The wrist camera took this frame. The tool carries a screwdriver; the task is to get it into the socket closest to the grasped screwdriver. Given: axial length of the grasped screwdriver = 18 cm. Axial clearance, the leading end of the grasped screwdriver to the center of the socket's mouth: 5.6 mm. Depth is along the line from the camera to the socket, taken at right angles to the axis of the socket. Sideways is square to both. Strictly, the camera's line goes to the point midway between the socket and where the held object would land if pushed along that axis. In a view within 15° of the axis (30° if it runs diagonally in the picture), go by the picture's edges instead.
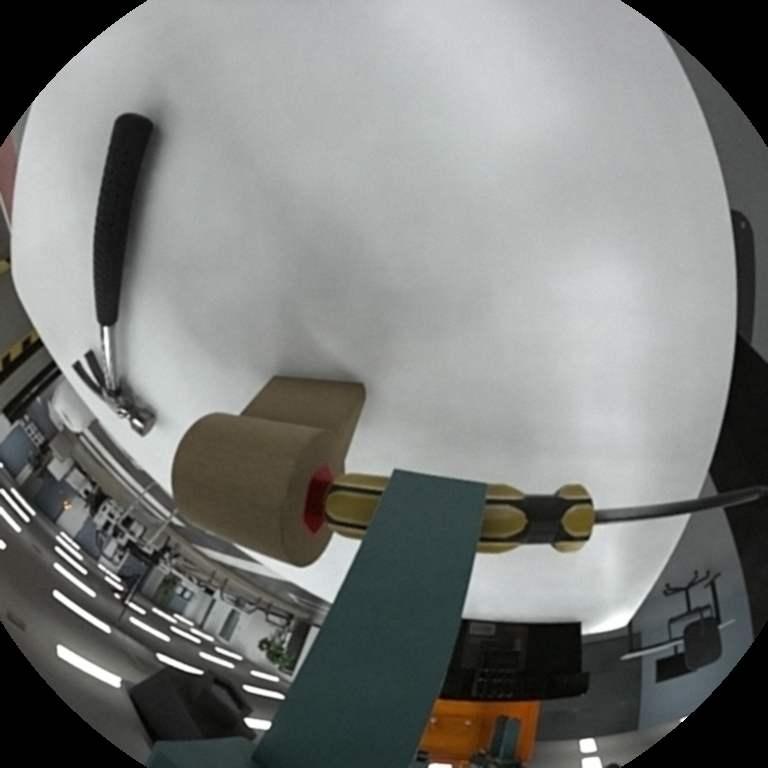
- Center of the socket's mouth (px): (320, 500)
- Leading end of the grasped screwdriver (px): (327, 501)
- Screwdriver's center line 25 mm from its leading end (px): (405, 512)
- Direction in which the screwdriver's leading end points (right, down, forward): [-0.97, -0.03, 0.25]
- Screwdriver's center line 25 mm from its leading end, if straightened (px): (405, 516)
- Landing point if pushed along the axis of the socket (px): (311, 497)

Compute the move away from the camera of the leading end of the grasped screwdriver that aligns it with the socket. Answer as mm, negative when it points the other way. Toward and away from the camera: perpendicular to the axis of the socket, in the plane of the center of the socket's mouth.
7.6

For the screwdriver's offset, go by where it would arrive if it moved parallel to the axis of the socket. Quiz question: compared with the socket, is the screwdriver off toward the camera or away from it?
Toward it

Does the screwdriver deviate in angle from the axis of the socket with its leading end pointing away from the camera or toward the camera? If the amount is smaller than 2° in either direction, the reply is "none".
none

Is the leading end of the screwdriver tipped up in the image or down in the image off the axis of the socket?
Down
